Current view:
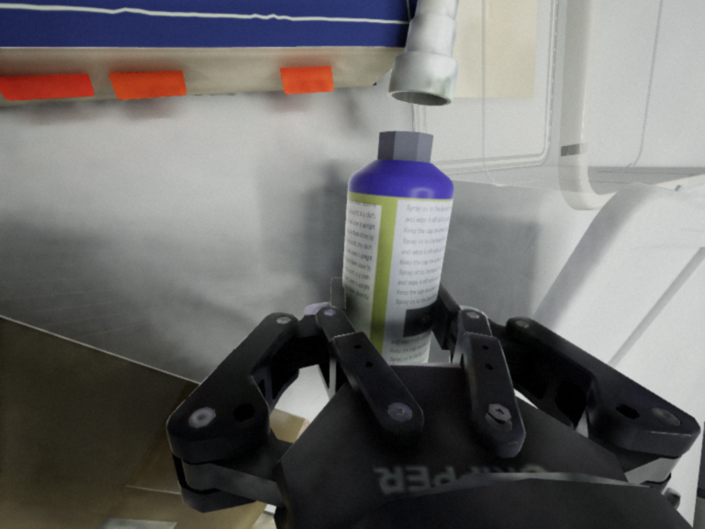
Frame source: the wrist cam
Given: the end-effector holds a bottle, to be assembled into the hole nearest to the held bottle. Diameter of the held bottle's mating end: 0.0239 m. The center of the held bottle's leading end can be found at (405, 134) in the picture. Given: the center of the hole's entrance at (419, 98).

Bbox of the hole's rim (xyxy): [391, 91, 447, 105]

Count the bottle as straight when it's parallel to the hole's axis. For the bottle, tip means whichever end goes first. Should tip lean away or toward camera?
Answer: toward

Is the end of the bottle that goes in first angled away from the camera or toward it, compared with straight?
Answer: away
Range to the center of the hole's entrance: 16.7 cm
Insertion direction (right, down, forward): [0.14, -0.93, -0.34]

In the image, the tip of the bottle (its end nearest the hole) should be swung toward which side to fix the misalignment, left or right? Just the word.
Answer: right

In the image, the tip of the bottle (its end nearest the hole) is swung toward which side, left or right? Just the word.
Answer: left

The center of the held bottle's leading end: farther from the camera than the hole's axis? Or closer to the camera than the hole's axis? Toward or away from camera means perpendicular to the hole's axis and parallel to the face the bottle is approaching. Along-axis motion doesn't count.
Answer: Closer
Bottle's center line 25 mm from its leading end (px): (399, 190)
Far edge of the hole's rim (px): (418, 104)
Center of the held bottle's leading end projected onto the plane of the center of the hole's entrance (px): (413, 91)
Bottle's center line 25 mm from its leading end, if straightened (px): (395, 190)
